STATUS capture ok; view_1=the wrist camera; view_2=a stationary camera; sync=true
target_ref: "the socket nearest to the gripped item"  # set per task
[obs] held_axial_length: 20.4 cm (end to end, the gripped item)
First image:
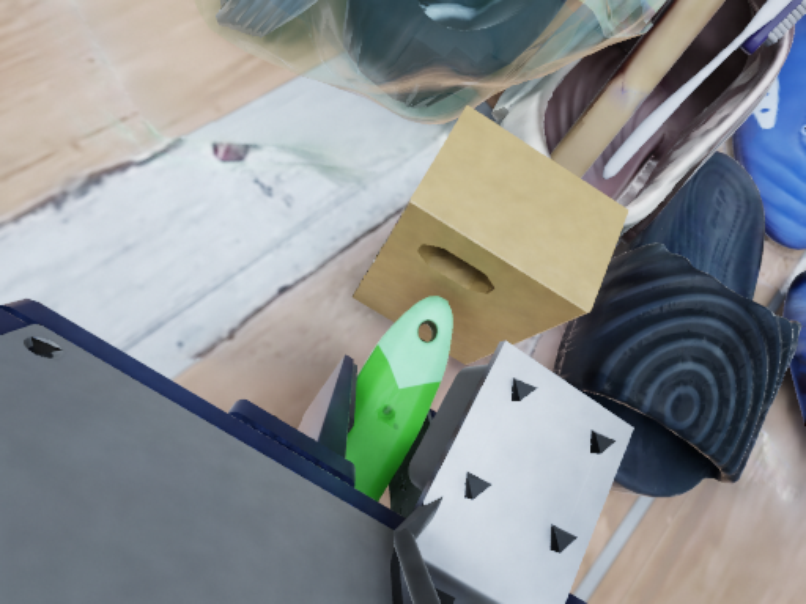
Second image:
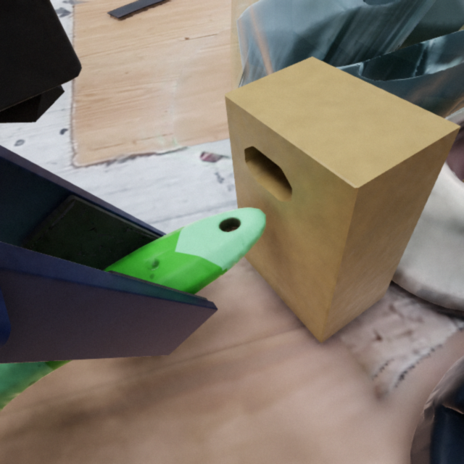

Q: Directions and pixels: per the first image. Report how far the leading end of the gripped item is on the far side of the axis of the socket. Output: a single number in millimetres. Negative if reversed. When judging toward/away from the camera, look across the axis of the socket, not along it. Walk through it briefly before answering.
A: The first image: leading end at (441, 299), socket at (455, 269)
The second image: leading end at (263, 214), socket at (266, 174)
Let g be the gap along the axis, d the offset away from the first image's camera, and s the offset to the right in the first image
s ≈ 0.5 mm
In the first image it looks 12.3 mm out along the axis: 0.88 g + 0.47 d = 12.3
In the second image it looks 14.0 mm across the axis (down is positive): 0.8 d + 0.61 s = 14.0
Solving: g = 4.8 mm, d = 17.1 mm
So: 17.1

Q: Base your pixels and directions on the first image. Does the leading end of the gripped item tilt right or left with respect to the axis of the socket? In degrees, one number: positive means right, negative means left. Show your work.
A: Leading end at (441, 299)
50 mm back along its center line: (379, 418)
If it were straight, that would be at (379, 417)
The difference has a component of 0.1 px right
At about 2.94 px/mm, that's 0.1 / 2.94 = 0.0 mm
Its tail end leans asin(0.0 / 50) = 0° that way
So: 0
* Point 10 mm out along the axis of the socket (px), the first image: (443, 292)
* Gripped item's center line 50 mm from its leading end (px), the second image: (154, 277)
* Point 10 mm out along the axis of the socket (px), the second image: (245, 185)
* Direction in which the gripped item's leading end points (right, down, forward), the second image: [0.83, -0.48, 0.29]
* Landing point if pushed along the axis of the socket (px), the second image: (272, 209)
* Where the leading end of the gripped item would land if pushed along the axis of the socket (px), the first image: (446, 289)

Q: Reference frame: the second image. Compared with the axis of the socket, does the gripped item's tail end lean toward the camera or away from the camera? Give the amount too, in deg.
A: 0 degrees
